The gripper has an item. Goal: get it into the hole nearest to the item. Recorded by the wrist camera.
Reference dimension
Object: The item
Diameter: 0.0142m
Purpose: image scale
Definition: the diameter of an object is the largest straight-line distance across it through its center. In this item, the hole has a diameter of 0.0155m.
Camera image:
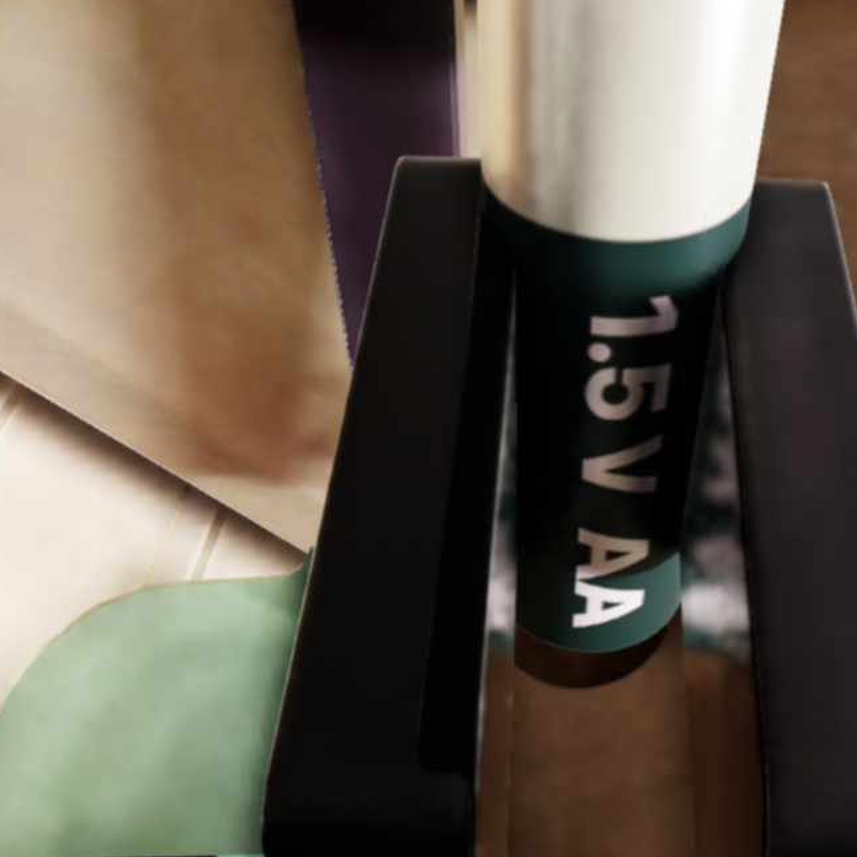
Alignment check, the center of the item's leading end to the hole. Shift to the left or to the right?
Left
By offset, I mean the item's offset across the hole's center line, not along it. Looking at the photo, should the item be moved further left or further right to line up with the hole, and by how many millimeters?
Further left, 0.9 mm
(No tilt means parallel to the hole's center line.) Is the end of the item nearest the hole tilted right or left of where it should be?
left
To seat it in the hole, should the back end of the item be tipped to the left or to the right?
left
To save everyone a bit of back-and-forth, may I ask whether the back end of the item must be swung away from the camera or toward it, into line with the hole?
Toward
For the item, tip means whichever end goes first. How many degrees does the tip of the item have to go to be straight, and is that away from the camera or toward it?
7°, away from the camera
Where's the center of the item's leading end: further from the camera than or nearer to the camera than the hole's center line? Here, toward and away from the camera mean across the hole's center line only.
Nearer
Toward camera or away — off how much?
5.2 mm toward the camera.
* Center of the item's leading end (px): (588, 577)
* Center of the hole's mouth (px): (581, 600)
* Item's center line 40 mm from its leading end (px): (625, 57)
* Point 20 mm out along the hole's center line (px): (554, 461)
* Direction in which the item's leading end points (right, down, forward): [-0.04, 0.77, 0.63]
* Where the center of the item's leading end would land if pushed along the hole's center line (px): (601, 655)
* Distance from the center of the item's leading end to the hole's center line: 5.3 mm
